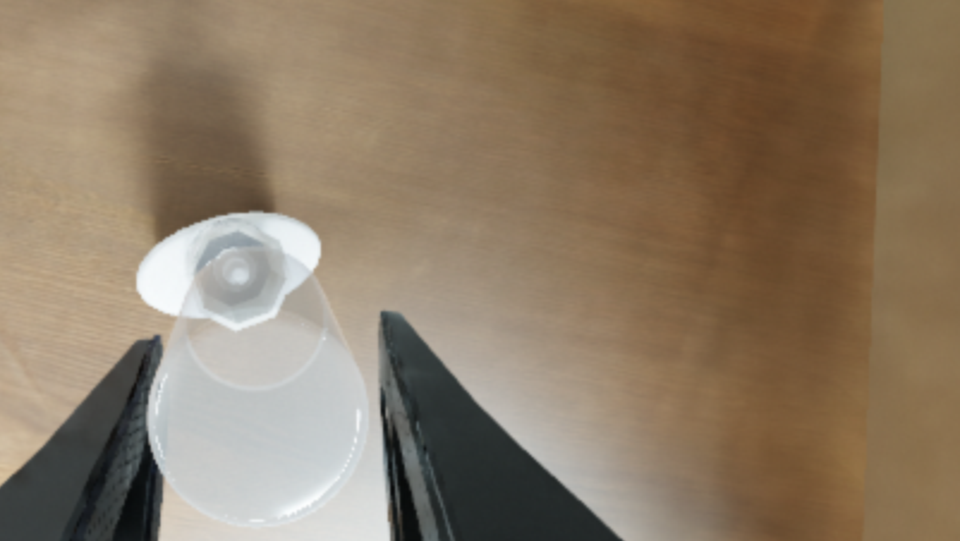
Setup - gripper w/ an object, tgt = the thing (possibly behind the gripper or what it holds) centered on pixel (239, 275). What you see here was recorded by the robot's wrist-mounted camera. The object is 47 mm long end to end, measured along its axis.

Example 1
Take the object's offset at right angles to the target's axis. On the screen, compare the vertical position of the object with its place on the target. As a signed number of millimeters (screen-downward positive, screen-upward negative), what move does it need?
-8.0 mm

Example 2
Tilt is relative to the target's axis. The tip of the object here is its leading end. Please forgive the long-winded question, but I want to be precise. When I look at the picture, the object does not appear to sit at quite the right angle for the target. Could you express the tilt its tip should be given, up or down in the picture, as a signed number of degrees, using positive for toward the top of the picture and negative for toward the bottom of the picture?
-8°

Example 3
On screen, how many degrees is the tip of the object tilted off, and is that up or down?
8°, up

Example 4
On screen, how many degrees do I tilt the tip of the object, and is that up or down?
8°, down

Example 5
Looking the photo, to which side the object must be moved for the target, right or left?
Left

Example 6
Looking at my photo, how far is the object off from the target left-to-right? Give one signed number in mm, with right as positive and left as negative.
+2.3 mm

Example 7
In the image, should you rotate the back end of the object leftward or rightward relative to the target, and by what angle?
Rightward, 4°
